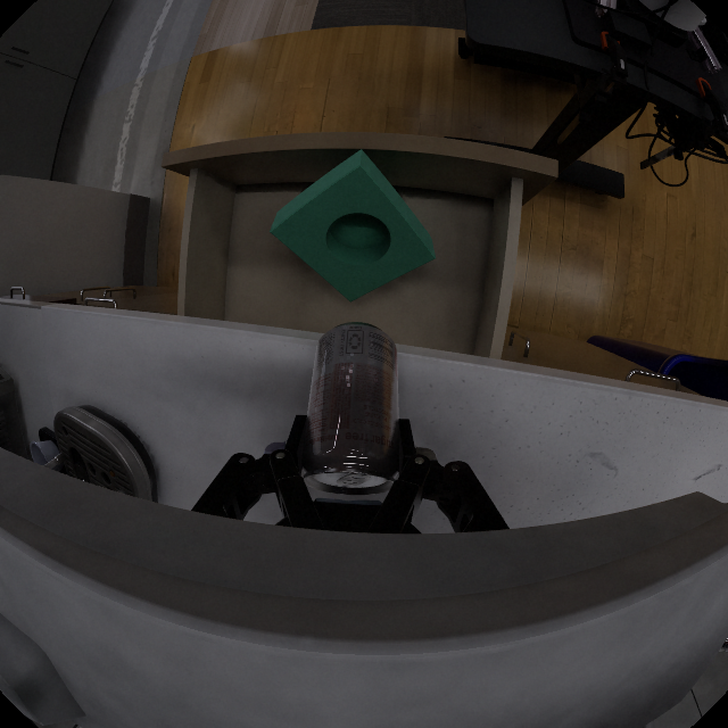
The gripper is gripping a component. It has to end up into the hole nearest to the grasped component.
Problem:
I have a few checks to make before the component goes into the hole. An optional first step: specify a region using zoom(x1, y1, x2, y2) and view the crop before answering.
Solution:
zoom(40, 130, 440, 530)
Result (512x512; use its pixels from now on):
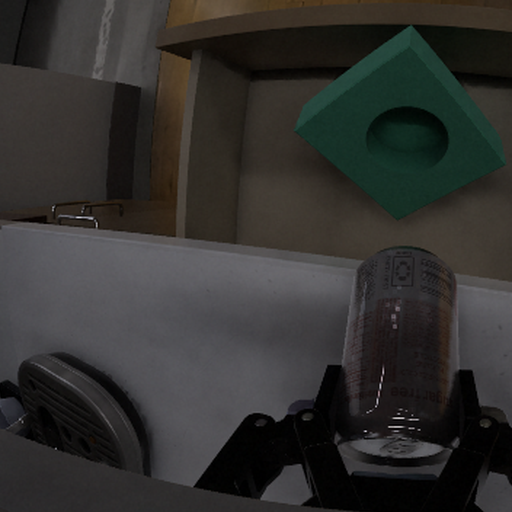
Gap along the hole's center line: 106.1 mm
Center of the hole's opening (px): (407, 141)
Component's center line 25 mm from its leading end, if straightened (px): (404, 308)
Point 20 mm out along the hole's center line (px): (406, 158)
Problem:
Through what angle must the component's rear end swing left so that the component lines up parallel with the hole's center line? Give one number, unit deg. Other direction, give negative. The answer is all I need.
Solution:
-1
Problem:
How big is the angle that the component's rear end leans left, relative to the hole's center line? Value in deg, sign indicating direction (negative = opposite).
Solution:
1
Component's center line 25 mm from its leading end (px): (403, 308)
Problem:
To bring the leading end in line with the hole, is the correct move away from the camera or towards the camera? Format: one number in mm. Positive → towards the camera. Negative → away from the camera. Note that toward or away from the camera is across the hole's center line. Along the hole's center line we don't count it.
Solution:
15.1
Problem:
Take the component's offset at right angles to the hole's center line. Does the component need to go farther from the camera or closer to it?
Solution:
Closer to the camera, by 15.1 mm.
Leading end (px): (405, 272)
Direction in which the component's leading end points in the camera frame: [0.03, -0.82, 0.57]
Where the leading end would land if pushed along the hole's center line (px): (410, 158)
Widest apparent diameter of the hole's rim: 83 px
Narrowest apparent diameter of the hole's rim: 66 px
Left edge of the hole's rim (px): (365, 140)
